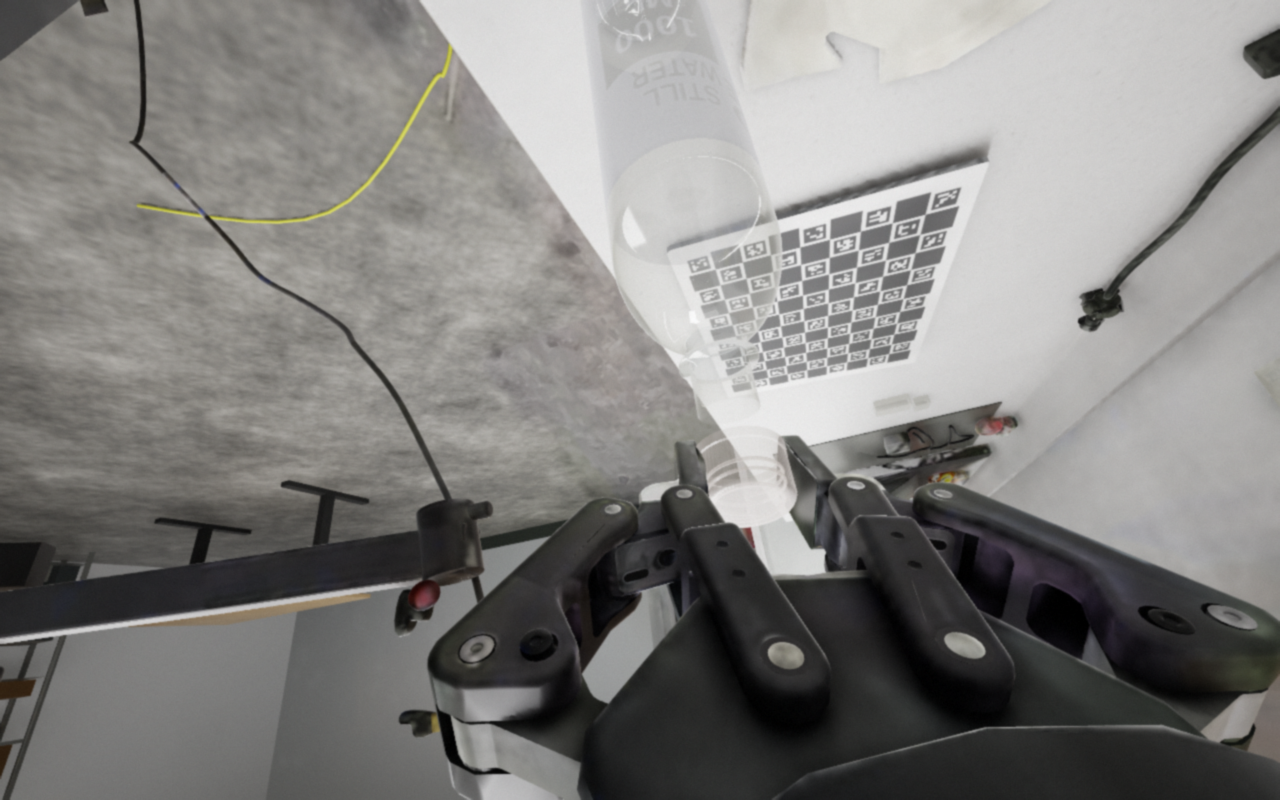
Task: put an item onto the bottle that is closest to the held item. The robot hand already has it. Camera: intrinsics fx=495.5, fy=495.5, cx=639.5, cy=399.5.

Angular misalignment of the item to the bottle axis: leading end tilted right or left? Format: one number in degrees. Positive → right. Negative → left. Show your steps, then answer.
Leading end at (738, 454)
10 mm back along its center line: (743, 480)
If it were straight, that would be at (744, 483)
The difference has a component of 0.5 px left
At about 3.15 px/mm, that's 0.5 / 3.15 = 0.2 mm
Its tail end leans asin(0.2 / 10) = 1° that way, so its leading end points right
Final answer: 1
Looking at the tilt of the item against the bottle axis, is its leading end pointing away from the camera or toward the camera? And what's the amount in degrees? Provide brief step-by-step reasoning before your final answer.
Leading end at (738, 454)
10 mm back along its center line: (743, 480)
If it were straight, that would be at (744, 483)
The difference has a component of 2.2 px toward the camera
At about 0.79 px/mm, that's 2.2 / 0.79 = 2.8 mm
Its tail end leans asin(2.8 / 10) = 16° that way, so its leading end points away from the camera
Final answer: away, 16 degrees
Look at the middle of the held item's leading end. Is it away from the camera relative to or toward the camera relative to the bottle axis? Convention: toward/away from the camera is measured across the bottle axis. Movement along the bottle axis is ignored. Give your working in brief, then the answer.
Leading end at (738, 454), bottle at (719, 367)
Gap along the axis ≈ 38.9 mm
Pushed straight on, it lands at (716, 354)
Its miss has a component of 13.6 px toward the camera
Scale that way ≈ 1.26 px/mm
Offset = 13.6 / 1.26 = 10.8 mm
Final answer: toward
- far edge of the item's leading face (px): (743, 478)
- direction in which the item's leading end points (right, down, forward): [-0.03, -0.75, 0.66]
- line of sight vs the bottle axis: 62 degrees
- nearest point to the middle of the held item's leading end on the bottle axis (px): (740, 463)
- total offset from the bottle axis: 10.8 mm
